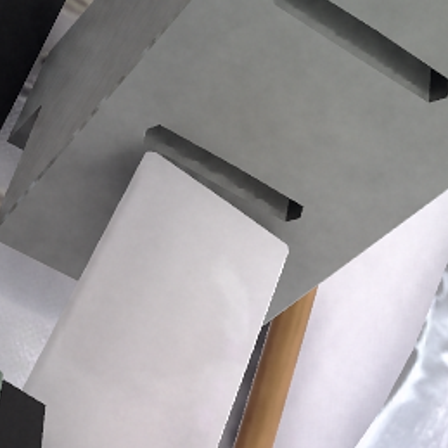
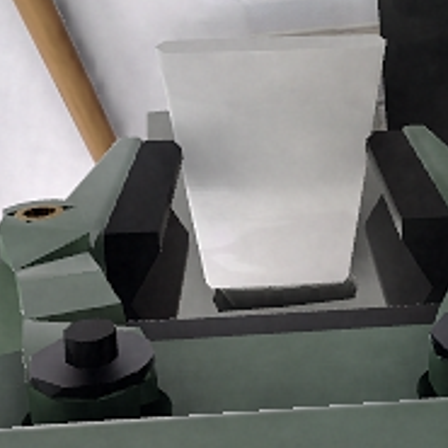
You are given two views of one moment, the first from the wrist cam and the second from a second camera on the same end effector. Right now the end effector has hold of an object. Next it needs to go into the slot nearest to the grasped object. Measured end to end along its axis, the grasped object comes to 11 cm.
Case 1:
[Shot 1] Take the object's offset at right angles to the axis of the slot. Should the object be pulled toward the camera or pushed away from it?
pulled
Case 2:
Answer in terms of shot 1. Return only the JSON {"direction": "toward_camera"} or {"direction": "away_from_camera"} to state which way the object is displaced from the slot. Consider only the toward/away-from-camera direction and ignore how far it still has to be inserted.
{"direction": "away_from_camera"}
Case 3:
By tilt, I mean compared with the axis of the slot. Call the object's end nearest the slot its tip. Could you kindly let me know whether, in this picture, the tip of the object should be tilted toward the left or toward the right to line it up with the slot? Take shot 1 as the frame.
The tip should be tilted toward the left.
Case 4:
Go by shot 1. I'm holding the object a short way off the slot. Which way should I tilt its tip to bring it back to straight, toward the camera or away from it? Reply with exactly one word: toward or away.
away
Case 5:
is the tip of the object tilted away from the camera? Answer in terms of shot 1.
no
